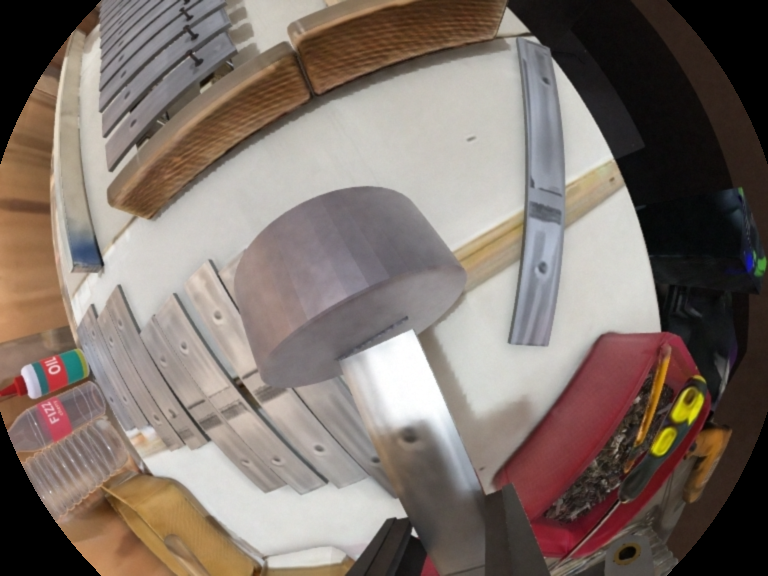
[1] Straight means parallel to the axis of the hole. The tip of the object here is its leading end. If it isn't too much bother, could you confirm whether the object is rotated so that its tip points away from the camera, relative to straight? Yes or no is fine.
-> No

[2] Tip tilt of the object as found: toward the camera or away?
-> As found, the tip is tilted 6° toward the camera.

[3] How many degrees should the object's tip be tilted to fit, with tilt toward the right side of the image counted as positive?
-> -6°

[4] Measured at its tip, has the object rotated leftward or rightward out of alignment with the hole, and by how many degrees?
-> Rightward, 6°

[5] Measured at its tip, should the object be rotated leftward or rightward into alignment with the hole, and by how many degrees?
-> Leftward, 6°
